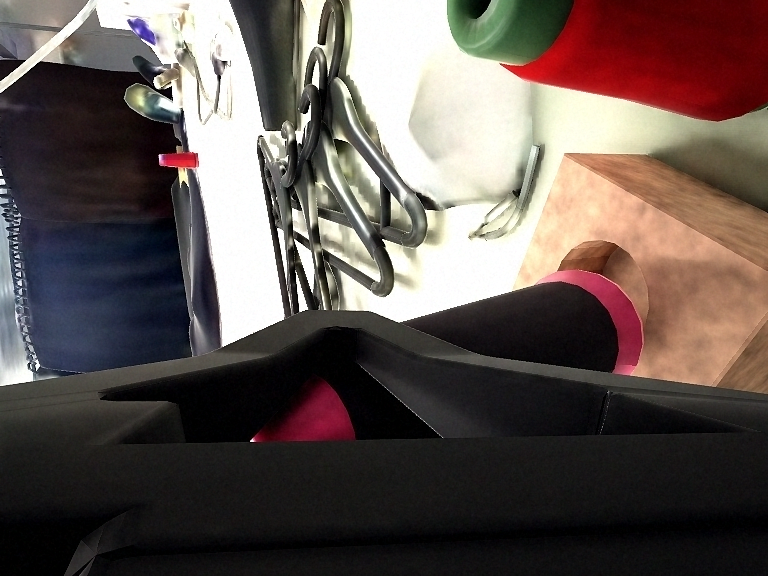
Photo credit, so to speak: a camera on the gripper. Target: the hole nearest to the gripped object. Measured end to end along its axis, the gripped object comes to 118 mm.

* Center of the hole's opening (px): [595, 298]
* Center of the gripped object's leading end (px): [578, 332]
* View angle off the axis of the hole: 42°
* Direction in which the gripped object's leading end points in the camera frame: [0.72, -0.14, 0.68]
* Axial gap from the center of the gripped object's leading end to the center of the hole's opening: 0.0206 m
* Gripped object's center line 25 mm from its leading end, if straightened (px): [516, 343]
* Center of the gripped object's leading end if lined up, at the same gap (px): [551, 305]
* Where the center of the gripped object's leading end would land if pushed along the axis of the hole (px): [623, 323]

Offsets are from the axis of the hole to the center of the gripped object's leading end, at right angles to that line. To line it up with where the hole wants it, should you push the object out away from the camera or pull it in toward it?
Push out

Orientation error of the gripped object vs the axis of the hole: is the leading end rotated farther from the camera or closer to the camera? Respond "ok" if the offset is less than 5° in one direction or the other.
Farther

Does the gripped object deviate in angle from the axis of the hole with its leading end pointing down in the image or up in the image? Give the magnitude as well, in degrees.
6° up

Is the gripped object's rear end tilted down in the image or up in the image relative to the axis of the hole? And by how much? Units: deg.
6° down
